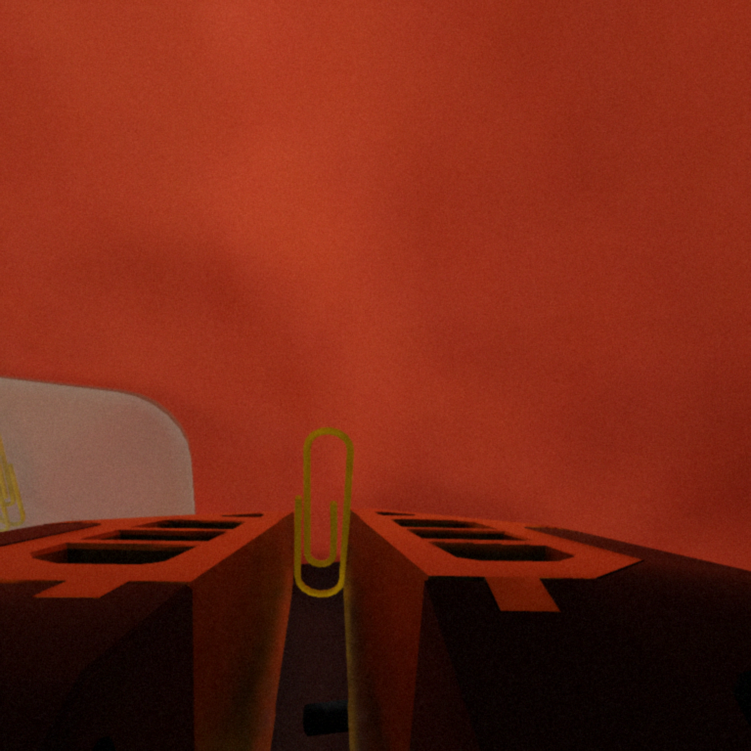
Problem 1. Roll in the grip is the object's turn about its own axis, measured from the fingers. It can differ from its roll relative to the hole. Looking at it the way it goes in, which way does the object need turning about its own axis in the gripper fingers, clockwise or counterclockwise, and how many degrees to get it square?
5.4° counterclockwise
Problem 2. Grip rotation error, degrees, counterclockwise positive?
-5.4°
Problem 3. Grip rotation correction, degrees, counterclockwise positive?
+5.4°
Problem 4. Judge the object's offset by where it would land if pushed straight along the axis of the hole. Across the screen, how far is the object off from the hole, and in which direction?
4.8 mm to the left
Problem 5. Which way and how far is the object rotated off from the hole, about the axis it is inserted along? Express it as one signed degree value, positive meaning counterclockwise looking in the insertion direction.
-11.5°
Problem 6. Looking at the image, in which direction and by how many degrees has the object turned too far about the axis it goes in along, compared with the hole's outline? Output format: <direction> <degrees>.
clockwise 11.5
